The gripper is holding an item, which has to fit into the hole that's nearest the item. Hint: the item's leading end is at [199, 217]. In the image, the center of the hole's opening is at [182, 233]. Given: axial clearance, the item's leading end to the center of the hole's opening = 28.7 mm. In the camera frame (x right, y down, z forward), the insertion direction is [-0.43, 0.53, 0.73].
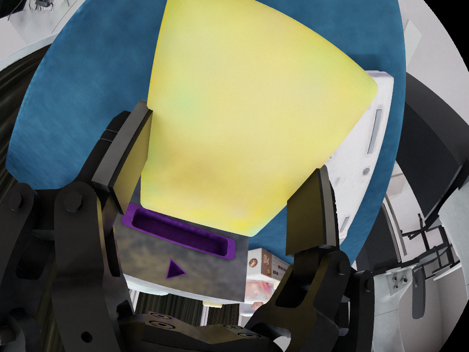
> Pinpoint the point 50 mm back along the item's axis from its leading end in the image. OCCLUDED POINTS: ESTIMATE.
[231, 154]
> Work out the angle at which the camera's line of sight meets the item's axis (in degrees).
34°
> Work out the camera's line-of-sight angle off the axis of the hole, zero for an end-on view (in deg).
27°
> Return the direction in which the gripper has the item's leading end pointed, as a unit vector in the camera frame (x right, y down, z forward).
[-0.29, 0.62, 0.73]
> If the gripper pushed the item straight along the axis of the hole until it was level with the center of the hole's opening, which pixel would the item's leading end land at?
[183, 233]
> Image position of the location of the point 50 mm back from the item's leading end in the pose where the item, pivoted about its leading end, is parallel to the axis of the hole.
[248, 166]
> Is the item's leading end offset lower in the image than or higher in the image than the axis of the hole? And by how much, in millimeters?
higher, 0.7 mm
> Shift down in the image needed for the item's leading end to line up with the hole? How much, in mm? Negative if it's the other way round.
0.7
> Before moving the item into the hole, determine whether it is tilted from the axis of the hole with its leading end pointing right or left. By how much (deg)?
right, 8°
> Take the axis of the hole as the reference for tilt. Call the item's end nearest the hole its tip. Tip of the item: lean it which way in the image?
Left
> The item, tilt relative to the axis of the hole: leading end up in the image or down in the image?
down
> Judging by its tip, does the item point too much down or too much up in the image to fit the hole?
down
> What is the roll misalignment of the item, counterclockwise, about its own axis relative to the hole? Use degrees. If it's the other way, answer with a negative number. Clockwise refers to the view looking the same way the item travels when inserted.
0
